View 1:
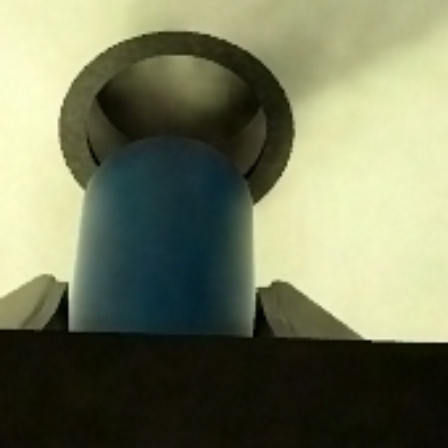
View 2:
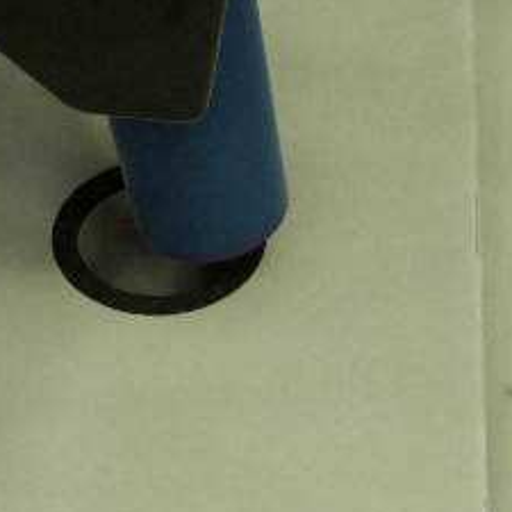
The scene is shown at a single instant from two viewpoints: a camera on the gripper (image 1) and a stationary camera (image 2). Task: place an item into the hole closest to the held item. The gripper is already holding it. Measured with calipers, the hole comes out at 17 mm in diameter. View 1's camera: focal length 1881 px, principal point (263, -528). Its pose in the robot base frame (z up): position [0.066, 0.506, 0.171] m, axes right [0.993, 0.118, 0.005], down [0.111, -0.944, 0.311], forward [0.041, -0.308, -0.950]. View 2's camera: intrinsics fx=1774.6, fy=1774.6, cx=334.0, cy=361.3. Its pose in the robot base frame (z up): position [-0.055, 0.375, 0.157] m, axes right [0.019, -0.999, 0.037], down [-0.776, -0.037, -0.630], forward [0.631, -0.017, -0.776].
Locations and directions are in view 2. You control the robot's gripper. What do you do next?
Tilt the item's tail end 8° right, pivoting on its leading end. Move the item 6 mm left and 1 mm farther from the camera. Then push it straight in.

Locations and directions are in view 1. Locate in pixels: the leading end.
(167, 210)

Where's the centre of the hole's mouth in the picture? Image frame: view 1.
(176, 132)

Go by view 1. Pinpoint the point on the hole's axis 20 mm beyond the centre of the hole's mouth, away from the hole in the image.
(167, 284)

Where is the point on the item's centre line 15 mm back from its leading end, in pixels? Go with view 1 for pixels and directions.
(162, 310)

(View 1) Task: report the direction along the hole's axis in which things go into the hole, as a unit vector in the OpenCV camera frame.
[0.00, -0.31, 0.95]

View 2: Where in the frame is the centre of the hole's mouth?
(159, 234)

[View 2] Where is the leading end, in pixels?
(212, 208)

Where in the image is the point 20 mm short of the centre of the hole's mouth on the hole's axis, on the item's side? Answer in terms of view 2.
(151, 90)

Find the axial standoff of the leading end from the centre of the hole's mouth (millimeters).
4 mm

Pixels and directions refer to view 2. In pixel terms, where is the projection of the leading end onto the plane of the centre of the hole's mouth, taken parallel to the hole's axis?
(212, 236)

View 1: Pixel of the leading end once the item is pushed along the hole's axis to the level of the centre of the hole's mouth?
(169, 180)
